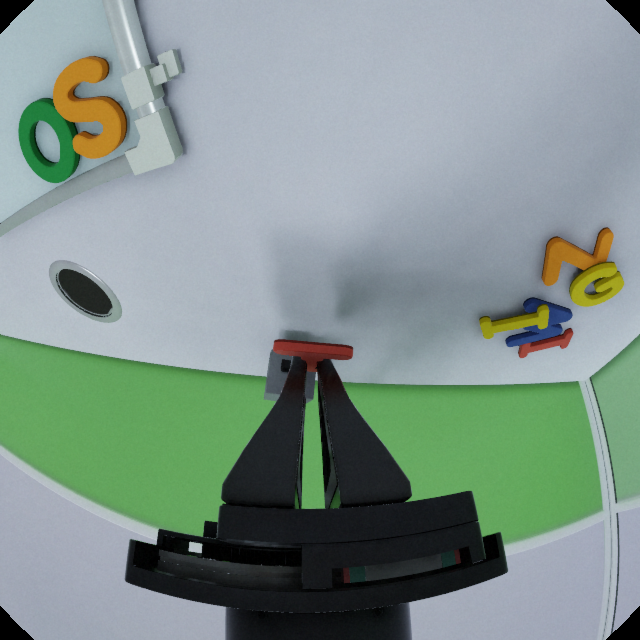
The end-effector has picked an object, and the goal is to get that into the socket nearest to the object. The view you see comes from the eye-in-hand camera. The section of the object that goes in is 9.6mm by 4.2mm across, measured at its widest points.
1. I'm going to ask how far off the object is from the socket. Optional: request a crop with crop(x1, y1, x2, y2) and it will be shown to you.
crop(270, 310, 370, 410)
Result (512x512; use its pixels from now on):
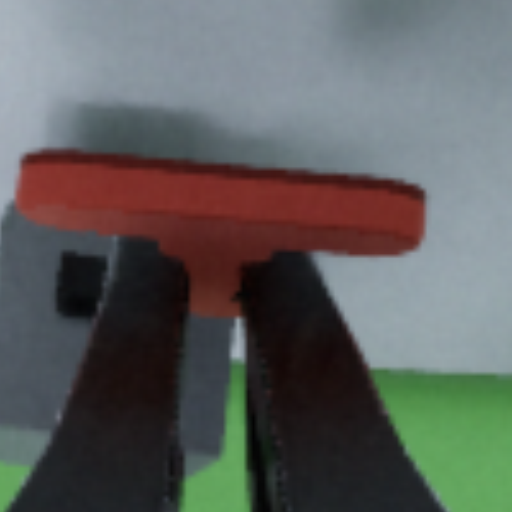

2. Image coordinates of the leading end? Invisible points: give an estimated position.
[212, 297]

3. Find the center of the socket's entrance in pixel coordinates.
[113, 291]

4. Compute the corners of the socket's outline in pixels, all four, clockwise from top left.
[61, 250], [172, 267], [165, 331], [52, 314]

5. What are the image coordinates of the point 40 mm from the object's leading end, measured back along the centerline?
[215, 203]

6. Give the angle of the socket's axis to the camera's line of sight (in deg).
15°

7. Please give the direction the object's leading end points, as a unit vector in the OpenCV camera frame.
[-0.03, 0.34, 0.94]

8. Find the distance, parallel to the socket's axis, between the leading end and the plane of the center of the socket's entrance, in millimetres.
Unclear from nearly end-on: about 4 to 22 mm. A side view would help.

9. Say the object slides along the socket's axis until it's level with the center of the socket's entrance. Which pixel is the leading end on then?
[180, 333]

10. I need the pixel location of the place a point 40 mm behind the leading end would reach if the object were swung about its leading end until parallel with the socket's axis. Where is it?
[311, 185]

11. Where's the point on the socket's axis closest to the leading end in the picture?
[137, 250]

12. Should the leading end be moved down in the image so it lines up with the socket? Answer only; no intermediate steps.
no

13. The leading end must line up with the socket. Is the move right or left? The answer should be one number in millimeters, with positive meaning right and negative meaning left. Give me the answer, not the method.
-8

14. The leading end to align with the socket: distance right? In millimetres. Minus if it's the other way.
-8

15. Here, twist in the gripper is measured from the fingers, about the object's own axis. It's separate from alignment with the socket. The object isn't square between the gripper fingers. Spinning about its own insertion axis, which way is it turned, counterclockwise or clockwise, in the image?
clockwise

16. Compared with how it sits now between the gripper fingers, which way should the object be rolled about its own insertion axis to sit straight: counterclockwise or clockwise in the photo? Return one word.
counterclockwise

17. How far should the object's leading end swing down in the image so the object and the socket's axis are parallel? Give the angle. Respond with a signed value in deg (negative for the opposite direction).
2

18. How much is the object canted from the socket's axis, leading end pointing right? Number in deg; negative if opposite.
11

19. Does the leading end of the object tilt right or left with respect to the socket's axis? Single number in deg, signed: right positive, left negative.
11
